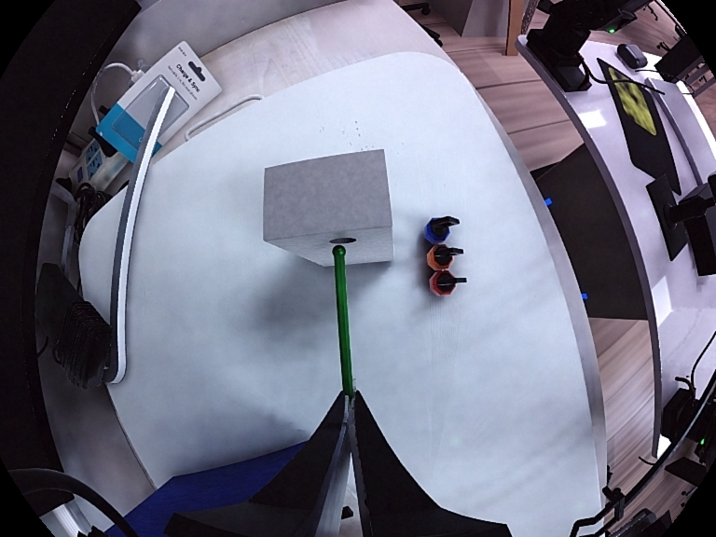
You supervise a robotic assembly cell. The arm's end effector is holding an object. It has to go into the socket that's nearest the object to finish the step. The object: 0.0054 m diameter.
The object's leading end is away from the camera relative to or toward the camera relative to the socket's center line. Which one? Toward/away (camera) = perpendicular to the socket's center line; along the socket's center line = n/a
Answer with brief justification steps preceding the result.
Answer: Leading end at [338, 245], socket at [342, 240]
Gap along the axis ≈ 2.3 mm
Pushed straight in, it lands at [338, 239]
Its miss has a component of 2.1 px toward the camera
Scale that way ≈ 0.53 px/mm
Offset = 2.1 / 0.53 = 4.0 mm
Answer: Toward

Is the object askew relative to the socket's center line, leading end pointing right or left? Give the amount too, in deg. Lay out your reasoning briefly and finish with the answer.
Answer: Leading end at [338, 245]
50 mm back along its center line: [346, 372]
If it were straight, that would be at [347, 372]
The difference has a component of 0.9 px left
At about 2.57 px/mm, that's 0.9 / 2.57 = 0.4 mm
Its back end leans asin(0.4 / 50) = 0° that way
Answer: 0 degrees
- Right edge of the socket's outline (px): [356, 240]
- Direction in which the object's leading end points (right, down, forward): [-0.06, -0.99, 0.12]
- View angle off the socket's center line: 78 degrees
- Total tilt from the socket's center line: 1 degree
